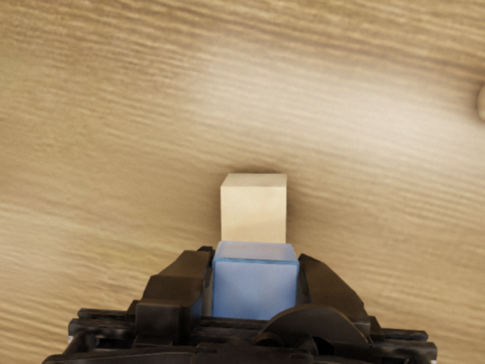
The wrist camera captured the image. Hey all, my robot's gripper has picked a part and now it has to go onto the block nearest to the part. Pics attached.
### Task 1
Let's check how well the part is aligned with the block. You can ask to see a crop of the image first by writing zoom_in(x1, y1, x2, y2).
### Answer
zoom_in(150, 130, 370, 350)
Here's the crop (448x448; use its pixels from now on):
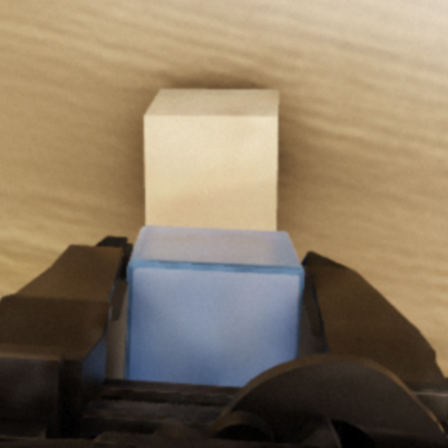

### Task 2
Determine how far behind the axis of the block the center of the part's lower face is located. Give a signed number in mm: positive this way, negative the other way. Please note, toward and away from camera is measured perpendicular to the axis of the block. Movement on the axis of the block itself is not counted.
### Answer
0.2

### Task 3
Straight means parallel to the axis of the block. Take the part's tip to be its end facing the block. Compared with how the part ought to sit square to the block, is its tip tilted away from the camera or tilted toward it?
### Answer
Away from the camera

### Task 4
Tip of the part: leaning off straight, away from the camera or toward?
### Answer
Away

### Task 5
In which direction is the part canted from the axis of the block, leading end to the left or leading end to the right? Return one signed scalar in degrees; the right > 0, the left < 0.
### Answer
-3

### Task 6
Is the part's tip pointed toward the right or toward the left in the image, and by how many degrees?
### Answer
Toward the left, 3°

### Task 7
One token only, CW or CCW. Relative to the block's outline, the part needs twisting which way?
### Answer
CCW
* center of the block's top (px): (210, 247)
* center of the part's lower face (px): (210, 302)
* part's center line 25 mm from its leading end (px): (211, 343)
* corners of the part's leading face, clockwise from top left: (139, 224), (289, 231), (281, 379), (133, 371)
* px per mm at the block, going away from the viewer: 4.1
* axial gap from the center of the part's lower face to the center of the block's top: 27.3 mm
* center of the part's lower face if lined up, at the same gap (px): (200, 299)
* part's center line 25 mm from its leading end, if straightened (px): (200, 365)
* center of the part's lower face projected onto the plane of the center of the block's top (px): (219, 250)
